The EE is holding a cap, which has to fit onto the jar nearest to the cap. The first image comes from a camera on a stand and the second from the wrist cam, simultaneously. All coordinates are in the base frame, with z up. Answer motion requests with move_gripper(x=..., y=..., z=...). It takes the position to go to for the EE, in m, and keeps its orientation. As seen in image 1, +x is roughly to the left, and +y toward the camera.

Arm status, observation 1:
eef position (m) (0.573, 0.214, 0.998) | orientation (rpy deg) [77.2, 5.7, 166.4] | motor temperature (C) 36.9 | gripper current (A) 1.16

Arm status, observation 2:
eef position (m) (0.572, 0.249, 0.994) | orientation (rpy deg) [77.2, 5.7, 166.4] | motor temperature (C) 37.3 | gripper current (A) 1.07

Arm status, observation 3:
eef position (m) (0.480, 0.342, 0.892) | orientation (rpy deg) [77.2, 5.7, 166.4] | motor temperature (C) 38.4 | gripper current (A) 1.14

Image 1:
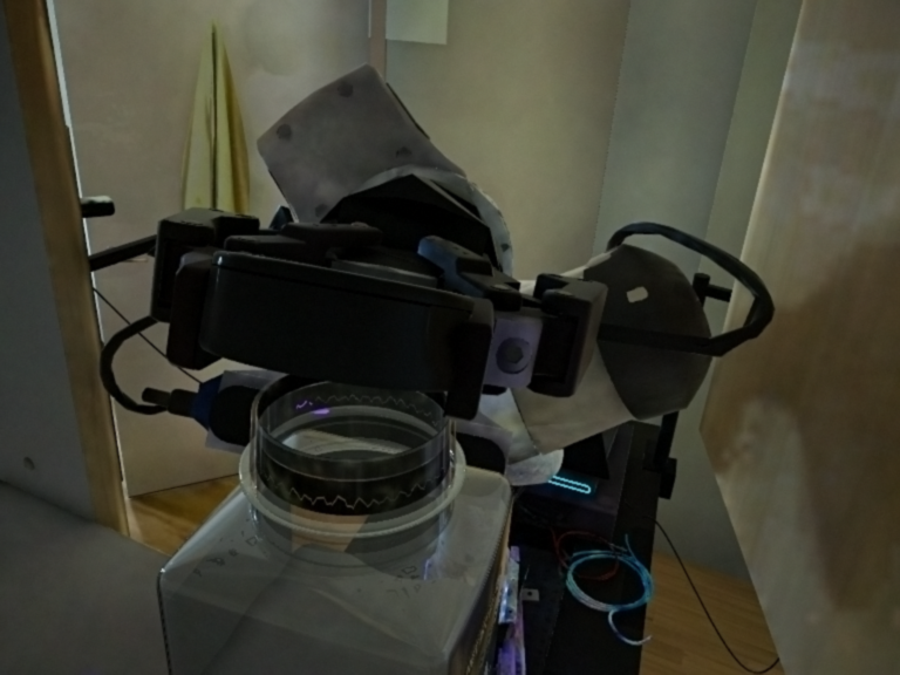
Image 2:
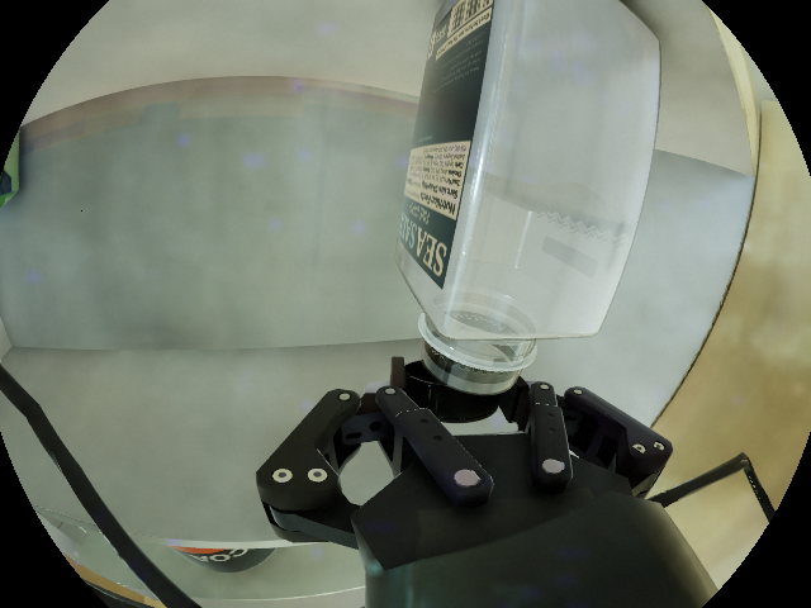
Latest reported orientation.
[77.2, 5.7, 166.4]

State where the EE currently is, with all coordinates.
(0.480, 0.342, 0.892)

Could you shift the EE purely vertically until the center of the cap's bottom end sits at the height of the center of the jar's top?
move_gripper(x=0.480, y=0.342, z=0.874)
